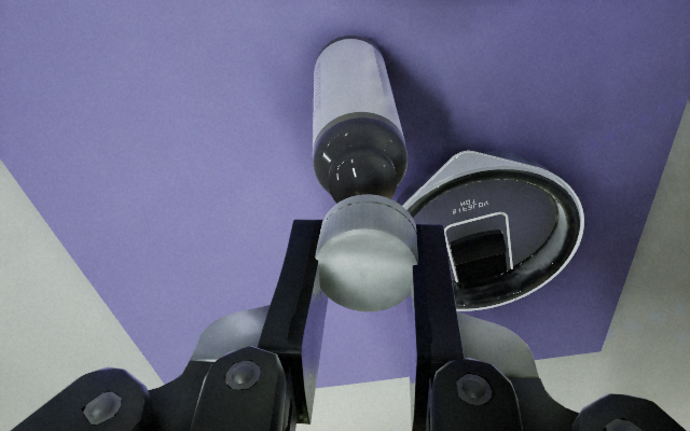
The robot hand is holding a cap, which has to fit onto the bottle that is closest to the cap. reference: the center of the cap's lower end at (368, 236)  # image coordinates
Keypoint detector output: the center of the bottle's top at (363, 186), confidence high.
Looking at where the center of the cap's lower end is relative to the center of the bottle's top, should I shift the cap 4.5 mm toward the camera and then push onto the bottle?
No. Swing the cap's tail end 6 deg right and 10 deg away from the camera, pivoting on its leading end. Then make that move, and push it straight on.
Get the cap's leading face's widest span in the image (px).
97
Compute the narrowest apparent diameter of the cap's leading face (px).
81
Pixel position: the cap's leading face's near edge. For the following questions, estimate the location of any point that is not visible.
(364, 193)
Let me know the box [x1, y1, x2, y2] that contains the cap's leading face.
[320, 193, 417, 274]
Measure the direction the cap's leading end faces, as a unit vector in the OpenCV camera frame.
[0.08, -0.51, 0.86]
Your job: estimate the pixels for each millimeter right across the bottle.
4.2
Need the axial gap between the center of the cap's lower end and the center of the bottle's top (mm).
12.7
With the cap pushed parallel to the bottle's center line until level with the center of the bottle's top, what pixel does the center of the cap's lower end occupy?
(364, 201)
